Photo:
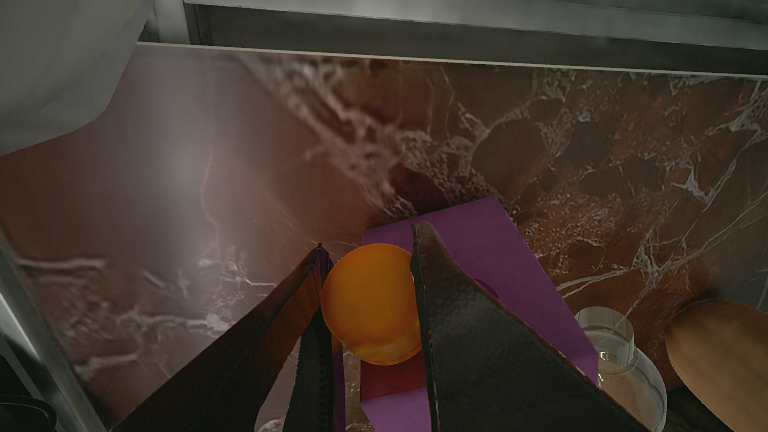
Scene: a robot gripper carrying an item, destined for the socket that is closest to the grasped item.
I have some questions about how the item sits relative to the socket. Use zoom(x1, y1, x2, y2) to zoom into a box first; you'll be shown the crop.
zoom(270, 122, 580, 432)
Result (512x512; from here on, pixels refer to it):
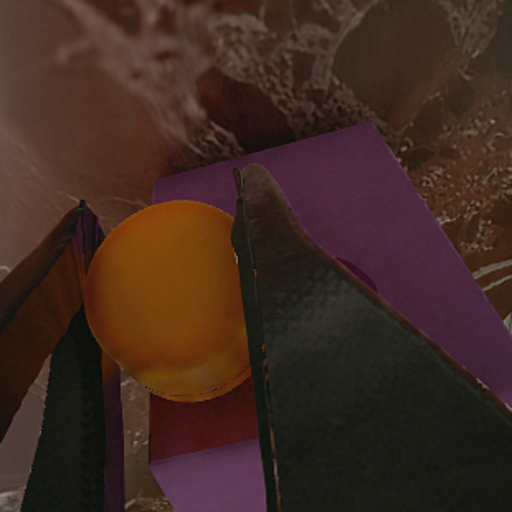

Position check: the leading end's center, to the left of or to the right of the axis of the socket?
left

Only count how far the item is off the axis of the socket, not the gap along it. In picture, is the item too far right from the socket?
No

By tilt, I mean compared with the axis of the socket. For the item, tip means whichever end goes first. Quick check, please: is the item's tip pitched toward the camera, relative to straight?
No

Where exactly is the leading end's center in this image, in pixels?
(193, 314)

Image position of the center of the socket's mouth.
(297, 311)

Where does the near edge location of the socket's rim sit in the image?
(328, 378)

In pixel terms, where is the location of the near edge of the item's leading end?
(218, 396)

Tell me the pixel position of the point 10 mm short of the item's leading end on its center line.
(178, 293)

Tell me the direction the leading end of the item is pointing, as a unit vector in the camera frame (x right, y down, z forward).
[0.26, 0.58, 0.77]

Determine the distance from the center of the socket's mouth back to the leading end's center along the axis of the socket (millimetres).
9.3

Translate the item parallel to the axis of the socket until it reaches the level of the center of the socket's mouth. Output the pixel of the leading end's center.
(207, 346)
